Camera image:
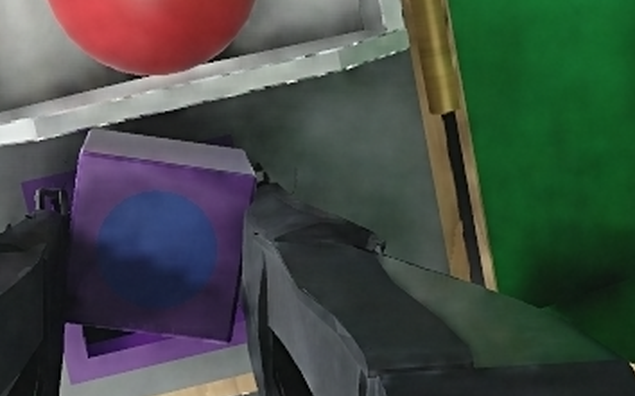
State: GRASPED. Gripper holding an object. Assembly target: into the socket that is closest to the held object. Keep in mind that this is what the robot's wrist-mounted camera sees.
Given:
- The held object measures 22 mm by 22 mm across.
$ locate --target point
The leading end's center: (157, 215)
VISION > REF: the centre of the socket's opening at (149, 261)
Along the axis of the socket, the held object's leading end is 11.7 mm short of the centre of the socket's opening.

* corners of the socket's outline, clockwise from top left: (48, 199), (216, 163), (247, 322), (84, 358)
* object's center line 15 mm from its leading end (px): (157, 238)
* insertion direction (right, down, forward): [-0.10, -0.18, 0.98]
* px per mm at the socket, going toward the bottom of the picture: 6.5
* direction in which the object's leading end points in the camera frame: [-0.02, -0.22, 0.97]
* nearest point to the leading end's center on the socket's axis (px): (155, 277)
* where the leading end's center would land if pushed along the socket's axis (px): (151, 203)
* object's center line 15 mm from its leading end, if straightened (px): (166, 233)
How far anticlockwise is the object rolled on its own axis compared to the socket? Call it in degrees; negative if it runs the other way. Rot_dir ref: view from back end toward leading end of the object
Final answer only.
-20
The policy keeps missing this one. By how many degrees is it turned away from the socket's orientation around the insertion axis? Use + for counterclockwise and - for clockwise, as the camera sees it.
-20°
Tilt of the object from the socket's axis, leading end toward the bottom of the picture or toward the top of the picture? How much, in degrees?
up, 2°
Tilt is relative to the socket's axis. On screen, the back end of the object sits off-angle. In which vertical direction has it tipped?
Down
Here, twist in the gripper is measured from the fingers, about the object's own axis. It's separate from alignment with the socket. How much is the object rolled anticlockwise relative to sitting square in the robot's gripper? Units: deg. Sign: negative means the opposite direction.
-10
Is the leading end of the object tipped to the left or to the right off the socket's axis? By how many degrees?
right, 5°
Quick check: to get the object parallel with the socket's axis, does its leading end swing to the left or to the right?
left
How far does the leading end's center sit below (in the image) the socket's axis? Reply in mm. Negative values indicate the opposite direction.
-8.9
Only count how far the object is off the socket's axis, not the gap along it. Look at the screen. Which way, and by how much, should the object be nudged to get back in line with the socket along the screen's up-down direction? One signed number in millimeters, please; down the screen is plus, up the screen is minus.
+8.9 mm
